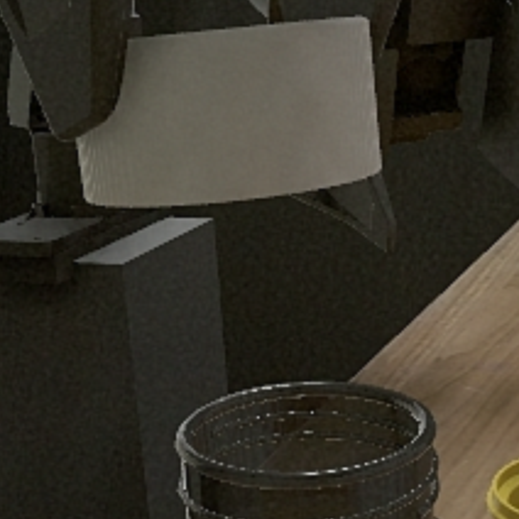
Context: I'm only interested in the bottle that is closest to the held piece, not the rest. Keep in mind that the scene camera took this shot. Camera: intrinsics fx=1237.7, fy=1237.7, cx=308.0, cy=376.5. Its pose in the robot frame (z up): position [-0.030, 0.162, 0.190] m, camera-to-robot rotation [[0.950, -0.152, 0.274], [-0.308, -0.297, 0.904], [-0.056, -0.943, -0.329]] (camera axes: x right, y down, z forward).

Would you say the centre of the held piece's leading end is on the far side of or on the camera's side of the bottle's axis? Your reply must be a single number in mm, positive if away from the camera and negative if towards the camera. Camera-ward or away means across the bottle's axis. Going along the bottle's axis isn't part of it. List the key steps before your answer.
Leading end at [233, 182], bottle at [305, 423]
Gap along the axis ≈ 29.4 mm
Pushed straight on, it lands at [250, 401]
Its miss has a component of 25.5 px away from the camera
Scale that way ≈ 2.72 px/mm
Offset = 25.5 / 2.72 = 9.4 mm
=> +9.4

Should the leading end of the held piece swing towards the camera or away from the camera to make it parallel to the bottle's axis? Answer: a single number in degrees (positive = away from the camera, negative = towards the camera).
+4

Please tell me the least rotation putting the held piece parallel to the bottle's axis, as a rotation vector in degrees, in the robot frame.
[4, 1, 0]

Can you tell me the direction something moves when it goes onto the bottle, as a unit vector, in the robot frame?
[0.00, 0.00, -1.00]

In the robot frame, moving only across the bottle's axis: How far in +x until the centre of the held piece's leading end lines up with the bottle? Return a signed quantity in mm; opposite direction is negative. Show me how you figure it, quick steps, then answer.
Move right ≈ 6.9 mm, along [0.96, -0.26, 0.00]
Move away from the camera ≈ -9.4 mm, along [0.26, 0.96, 0.00]
x: 6.9 × 0.96 + -9.4 × 0.26 = 4.2 mm
=> +4.2

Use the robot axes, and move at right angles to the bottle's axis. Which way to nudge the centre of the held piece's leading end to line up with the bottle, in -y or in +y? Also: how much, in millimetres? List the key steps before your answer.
Move right ≈ 6.9 mm, along [0.96, -0.26, 0.00]
Move away from the camera ≈ -9.4 mm, along [0.26, 0.96, 0.00]
y: 6.9 × -0.26 + -9.4 × 0.96 = -10.8 mm
=> 10.8 mm -y

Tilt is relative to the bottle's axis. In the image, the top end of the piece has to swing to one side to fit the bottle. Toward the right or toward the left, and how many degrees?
Toward the right, 2°

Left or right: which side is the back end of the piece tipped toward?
Left

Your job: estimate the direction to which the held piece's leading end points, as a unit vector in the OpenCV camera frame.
[0.10, 0.96, 0.27]

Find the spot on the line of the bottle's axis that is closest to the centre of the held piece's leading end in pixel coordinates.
[291, 193]

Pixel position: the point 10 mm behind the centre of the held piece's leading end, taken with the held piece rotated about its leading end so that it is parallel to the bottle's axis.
[227, 102]
